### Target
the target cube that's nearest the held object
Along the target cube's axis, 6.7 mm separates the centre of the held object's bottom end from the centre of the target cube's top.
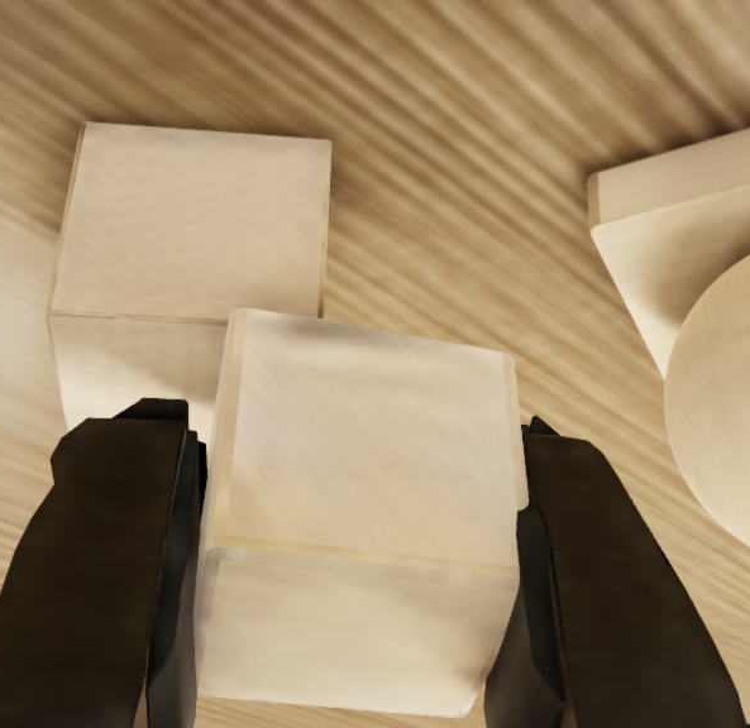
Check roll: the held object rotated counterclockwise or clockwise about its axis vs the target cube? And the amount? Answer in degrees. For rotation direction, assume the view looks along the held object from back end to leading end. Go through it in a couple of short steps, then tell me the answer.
Across its leading end, its midline runs from [214, 396] to [487, 434]
Matched to the target cube, that would run from [213, 406] to [490, 424]
So it's rolled about 7° clockwise
So: 7 degrees clockwise
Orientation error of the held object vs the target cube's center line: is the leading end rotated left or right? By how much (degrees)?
1 degree right
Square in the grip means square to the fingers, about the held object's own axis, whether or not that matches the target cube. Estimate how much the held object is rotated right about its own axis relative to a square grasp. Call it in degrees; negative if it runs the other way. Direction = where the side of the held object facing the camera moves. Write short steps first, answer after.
Across its leading end, its midline runs from [214, 396] to [487, 434]
Square in the fingers, that would run from [213, 409] to [491, 421]
So it's rolled about 9° right
So: +9
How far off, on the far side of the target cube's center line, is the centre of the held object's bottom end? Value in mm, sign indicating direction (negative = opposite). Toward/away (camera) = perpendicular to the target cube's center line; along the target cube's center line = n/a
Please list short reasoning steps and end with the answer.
Leading end at [353, 415], target cube at [187, 392]
Gap along the axis ≈ 6.7 mm
Pushed straight on, it lands at [353, 366]
Its miss has a component of 34.2 px towards the camera
Scale that way ≈ 4.71 px/mm
Offset = 34.2 / 4.71 = 7.3 mm
So: -7.3
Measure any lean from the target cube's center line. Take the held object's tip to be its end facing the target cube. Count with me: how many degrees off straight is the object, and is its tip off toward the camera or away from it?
7 degrees, away from the camera.
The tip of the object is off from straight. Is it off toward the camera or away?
away
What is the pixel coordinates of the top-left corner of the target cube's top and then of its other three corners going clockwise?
[42, 312], [323, 328], [307, 459], [68, 448]
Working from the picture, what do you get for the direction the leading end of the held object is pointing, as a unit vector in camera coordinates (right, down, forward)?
[-0.01, -0.75, 0.66]
